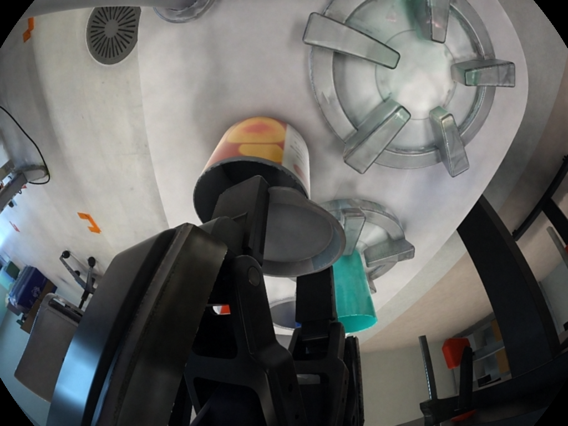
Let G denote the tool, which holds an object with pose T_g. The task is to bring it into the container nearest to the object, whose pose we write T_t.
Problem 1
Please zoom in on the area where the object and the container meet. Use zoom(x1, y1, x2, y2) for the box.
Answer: zoom(100, 80, 400, 380)
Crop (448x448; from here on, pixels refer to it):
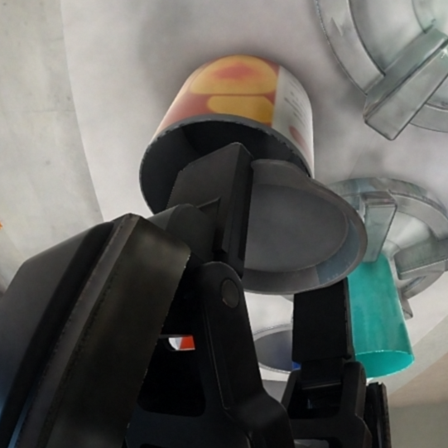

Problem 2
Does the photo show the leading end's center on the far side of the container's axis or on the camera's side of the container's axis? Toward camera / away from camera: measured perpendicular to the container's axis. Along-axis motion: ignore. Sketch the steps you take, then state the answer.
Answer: Leading end at (268,228), container at (223,197)
Gap along the axis ≈ 6.4 mm
Pushed straight in, it lands at (269,214)
Its miss has a component of 10.4 px away from the camera
Scale that way ≈ 2.01 px/mm
Offset = 10.4 / 2.01 = 5.2 mm
Final answer: Far side

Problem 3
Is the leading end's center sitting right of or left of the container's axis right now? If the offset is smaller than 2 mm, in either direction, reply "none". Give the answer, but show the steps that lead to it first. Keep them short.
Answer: Leading end at (268,228), container at (223,197)
Gap along the axis ≈ 6.4 mm
Pushed straight in, it lands at (269,214)
Its miss has a component of 48.3 px right
Scale that way ≈ 2.83 px/mm
Offset = 48.3 / 2.83 = 17.1 mm
Final answer: Right
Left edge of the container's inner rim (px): (141,183)
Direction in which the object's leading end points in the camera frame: [0.06, -0.73, 0.68]
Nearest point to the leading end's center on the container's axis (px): (220,210)
